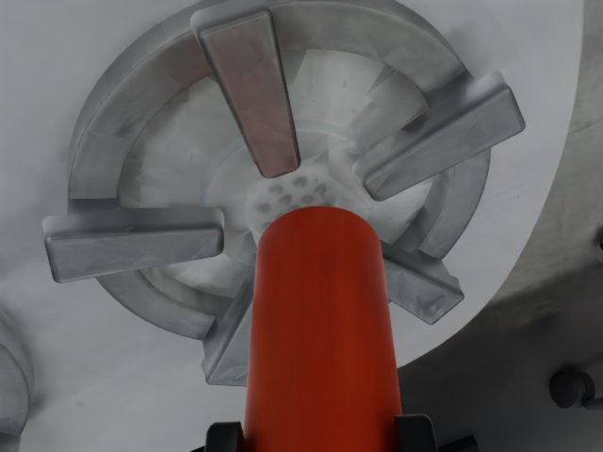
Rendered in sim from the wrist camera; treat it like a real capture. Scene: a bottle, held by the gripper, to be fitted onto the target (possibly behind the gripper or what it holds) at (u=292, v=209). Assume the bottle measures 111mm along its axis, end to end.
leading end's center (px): (318, 251)
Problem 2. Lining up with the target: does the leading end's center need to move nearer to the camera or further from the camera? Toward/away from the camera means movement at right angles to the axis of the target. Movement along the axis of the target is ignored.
nearer
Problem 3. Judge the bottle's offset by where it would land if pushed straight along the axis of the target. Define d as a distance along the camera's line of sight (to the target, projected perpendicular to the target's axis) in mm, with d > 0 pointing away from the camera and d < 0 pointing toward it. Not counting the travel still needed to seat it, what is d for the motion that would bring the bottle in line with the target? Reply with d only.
-1.6
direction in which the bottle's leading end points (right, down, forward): [0.00, -0.64, 0.77]
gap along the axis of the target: 19.3 mm
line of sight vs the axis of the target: 42°
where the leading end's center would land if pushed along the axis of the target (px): (303, 209)
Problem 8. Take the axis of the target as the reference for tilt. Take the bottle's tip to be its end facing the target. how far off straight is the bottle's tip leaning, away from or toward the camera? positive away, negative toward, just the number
+5°
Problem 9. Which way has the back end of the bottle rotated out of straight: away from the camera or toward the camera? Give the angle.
Toward the camera, 5°
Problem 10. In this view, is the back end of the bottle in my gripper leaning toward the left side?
Yes
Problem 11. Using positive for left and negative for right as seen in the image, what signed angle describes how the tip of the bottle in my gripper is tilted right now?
-12°
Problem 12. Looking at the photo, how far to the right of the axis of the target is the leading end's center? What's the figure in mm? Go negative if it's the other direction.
+3.2
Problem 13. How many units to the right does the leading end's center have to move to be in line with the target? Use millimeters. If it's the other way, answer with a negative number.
-3.2
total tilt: 13°
